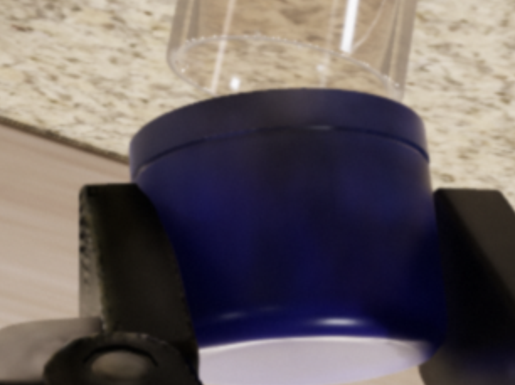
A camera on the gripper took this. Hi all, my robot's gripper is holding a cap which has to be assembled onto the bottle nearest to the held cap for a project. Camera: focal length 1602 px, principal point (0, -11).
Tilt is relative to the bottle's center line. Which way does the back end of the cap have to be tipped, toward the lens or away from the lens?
Away from the lens
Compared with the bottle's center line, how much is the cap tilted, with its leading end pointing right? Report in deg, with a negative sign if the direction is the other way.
-14
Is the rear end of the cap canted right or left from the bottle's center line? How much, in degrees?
right, 14°
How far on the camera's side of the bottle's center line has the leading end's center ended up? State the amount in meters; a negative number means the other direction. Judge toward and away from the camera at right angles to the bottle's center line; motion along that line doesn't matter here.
+0.0002
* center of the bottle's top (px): (282, 78)
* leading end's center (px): (274, 139)
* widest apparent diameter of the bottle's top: 241 px
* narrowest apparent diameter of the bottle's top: 78 px
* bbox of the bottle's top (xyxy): [166, 32, 404, 119]
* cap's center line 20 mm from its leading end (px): (292, 329)
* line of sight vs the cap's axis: 71°
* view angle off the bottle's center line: 71°
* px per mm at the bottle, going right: 9.6
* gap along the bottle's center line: 0.0069 m
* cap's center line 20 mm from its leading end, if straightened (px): (242, 327)
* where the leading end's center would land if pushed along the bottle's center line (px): (285, 78)
